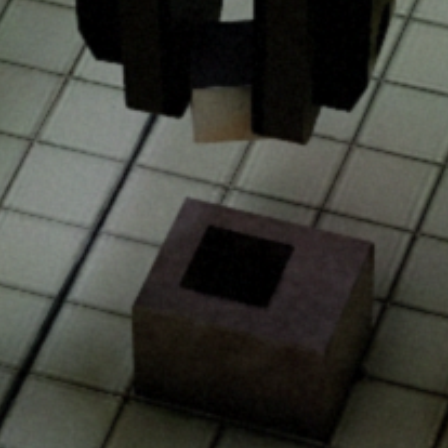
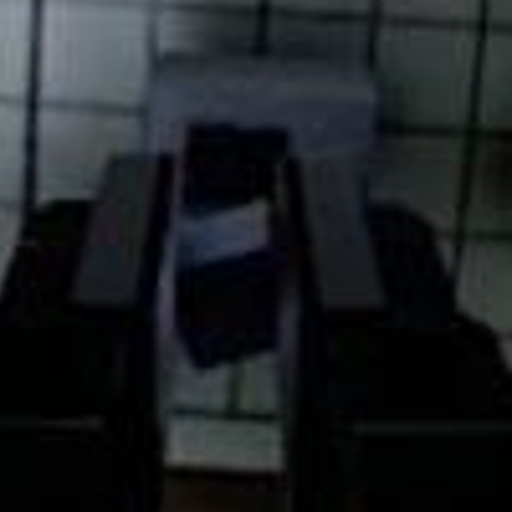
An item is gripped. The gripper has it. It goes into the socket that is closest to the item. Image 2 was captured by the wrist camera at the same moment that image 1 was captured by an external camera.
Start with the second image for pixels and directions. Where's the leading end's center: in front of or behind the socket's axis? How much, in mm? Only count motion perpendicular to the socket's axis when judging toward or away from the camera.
Behind, 0.3 mm

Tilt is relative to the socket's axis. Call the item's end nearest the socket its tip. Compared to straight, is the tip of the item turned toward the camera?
Yes

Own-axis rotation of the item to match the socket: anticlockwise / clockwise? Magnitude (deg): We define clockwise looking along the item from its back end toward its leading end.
Clockwise, 23 degrees

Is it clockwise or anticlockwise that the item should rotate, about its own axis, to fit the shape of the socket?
Clockwise

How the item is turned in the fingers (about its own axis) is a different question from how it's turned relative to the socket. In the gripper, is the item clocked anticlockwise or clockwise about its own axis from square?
Anticlockwise

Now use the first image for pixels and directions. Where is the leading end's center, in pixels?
(234, 109)

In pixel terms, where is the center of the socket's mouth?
(237, 266)

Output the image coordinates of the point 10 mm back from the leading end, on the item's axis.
(234, 56)

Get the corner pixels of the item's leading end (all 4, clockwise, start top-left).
(188, 79), (275, 73), (282, 139), (193, 144)

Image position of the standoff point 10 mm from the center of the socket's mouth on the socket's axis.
(236, 213)

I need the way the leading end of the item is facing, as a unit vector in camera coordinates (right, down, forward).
[-0.01, 0.62, 0.79]

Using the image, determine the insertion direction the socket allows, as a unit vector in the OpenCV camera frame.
[-0.01, 0.69, 0.73]

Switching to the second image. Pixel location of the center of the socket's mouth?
(235, 174)

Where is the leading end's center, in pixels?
(231, 262)

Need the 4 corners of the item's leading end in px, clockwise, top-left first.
(160, 232), (265, 198), (300, 291), (197, 323)

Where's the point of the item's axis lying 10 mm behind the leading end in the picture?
(231, 307)

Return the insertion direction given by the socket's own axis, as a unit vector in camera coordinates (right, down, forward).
[0.03, -0.19, 0.98]

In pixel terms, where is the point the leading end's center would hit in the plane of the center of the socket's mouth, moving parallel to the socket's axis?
(234, 176)

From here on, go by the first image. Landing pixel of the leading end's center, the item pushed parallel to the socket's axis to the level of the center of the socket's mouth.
(235, 267)
